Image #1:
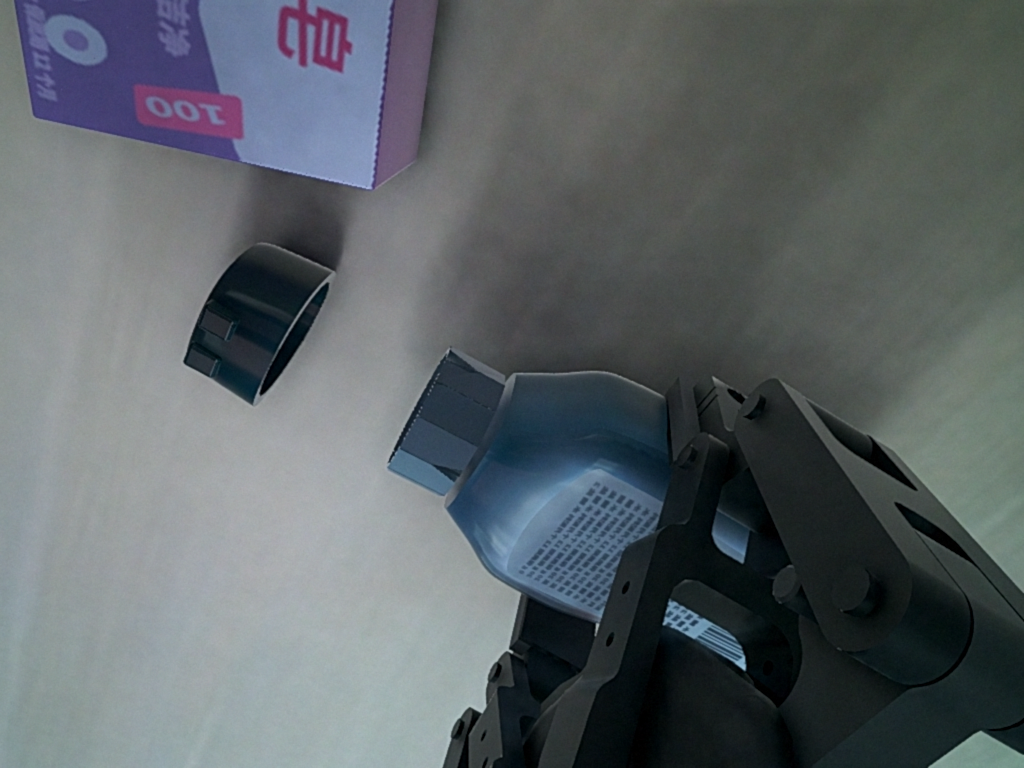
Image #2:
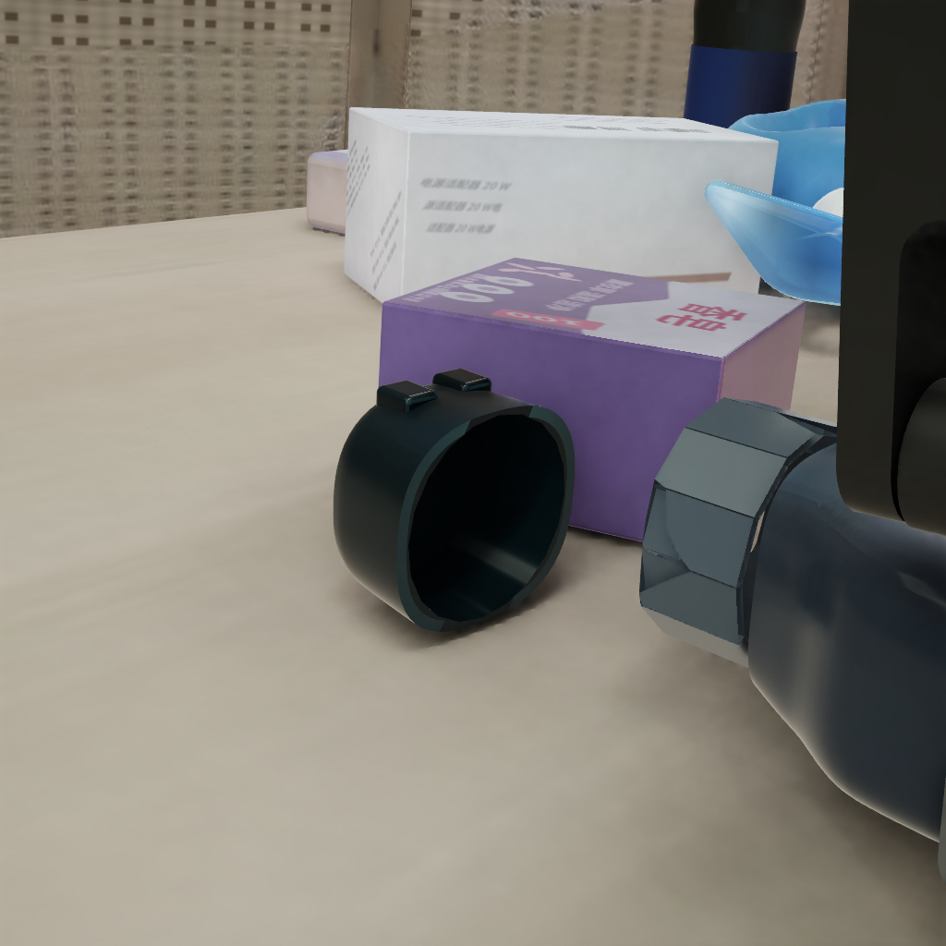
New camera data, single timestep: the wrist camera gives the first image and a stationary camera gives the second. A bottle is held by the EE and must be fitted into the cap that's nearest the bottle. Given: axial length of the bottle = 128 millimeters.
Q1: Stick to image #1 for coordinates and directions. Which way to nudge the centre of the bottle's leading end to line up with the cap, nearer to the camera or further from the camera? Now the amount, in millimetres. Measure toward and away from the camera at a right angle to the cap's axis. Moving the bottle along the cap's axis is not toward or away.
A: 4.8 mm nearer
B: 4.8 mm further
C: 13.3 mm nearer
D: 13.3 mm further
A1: D
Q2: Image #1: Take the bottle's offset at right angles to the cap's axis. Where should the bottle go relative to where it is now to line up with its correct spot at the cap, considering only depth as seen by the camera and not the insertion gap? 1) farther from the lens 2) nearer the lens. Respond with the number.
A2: 1
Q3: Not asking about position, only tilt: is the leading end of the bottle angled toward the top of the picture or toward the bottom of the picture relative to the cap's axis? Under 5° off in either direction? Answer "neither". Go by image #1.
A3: neither
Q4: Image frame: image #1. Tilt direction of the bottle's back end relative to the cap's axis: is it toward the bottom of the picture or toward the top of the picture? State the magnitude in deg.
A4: up, 1°
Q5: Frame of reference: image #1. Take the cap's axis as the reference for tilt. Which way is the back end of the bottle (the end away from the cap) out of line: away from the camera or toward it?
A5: Toward it
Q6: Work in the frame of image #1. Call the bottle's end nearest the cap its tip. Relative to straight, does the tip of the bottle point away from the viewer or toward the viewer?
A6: away
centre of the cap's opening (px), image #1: (295, 338)
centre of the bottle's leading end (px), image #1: (417, 407)
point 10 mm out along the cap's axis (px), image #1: (329, 357)
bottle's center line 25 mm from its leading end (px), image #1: (502, 452)
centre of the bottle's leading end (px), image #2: (708, 516)
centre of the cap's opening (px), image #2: (490, 519)
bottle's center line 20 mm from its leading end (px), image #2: (835, 558)
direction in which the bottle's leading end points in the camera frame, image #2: [-0.73, -0.26, 0.63]
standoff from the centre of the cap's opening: 35.5 mm
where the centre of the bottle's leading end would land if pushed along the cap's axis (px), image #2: (528, 444)
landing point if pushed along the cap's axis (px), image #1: (289, 335)
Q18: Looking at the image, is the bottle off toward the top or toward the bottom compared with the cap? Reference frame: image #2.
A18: It's off toward the top of the image.
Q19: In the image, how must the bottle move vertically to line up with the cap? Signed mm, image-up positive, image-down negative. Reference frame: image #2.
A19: -13.2 mm
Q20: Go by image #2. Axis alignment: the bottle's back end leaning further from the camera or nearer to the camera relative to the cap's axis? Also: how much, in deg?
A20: further, 1°
